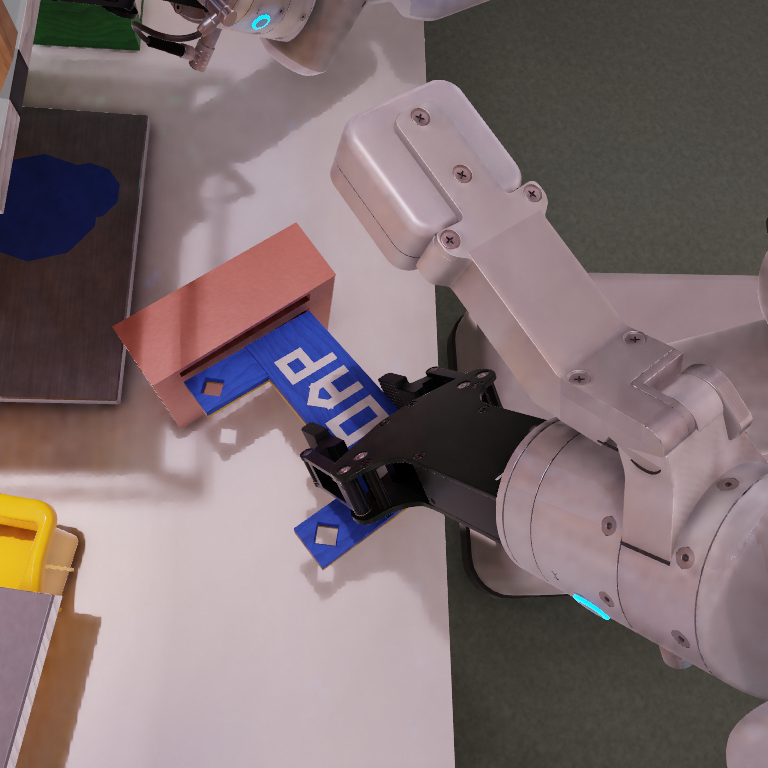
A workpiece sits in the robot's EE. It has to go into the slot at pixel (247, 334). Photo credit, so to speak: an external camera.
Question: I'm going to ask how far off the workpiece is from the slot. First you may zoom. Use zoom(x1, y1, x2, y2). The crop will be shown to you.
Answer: zoom(40, 190, 400, 550)
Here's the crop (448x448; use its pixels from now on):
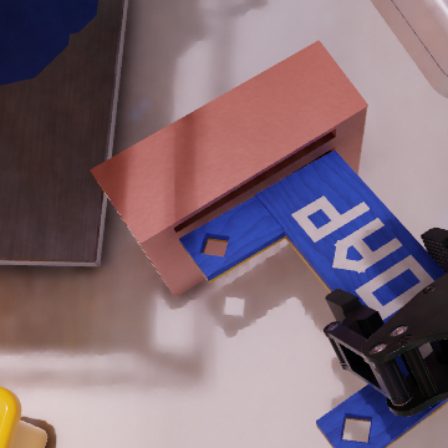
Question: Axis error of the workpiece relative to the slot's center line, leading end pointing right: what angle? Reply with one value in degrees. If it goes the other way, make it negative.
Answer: -4
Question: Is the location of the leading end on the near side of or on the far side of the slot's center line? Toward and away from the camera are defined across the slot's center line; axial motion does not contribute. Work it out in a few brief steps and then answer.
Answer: Leading end at [260, 196], slot at [257, 180]
Gap along the axis ≈ 3.8 mm
Pushed straight in, it lands at [255, 190]
Its miss has a component of 7.0 px to the far side
Scale that way ≈ 0.74 px/mm
Offset = 7.0 / 0.74 = 9.5 mm
Answer: far side
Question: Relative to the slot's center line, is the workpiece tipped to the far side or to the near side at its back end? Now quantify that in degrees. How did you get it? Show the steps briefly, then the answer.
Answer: If it were straight, the workpiece would be seen about 71° from end-on
It's seen about 58° from end-on
Its back end leans 71 - 58 = 13° to the near side, so its leading end points to the far side
Answer: near side, 13 degrees
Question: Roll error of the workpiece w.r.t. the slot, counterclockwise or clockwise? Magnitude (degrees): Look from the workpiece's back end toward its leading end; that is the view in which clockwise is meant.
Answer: clockwise, 6 degrees
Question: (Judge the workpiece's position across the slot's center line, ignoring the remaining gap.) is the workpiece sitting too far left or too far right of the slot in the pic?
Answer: too far left
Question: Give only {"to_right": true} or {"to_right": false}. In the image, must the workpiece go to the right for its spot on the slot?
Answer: {"to_right": true}
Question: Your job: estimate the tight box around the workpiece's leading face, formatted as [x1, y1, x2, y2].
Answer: [179, 149, 335, 244]
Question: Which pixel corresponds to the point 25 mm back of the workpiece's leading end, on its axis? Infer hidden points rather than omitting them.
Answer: [291, 233]
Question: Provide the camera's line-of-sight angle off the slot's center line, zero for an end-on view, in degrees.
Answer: 70 degrees
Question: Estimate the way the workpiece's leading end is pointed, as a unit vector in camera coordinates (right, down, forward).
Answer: [-0.62, -0.68, 0.38]
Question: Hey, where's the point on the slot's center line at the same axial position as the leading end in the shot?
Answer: [262, 186]
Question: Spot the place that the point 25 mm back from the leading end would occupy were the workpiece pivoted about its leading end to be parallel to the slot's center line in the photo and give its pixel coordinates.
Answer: [291, 239]
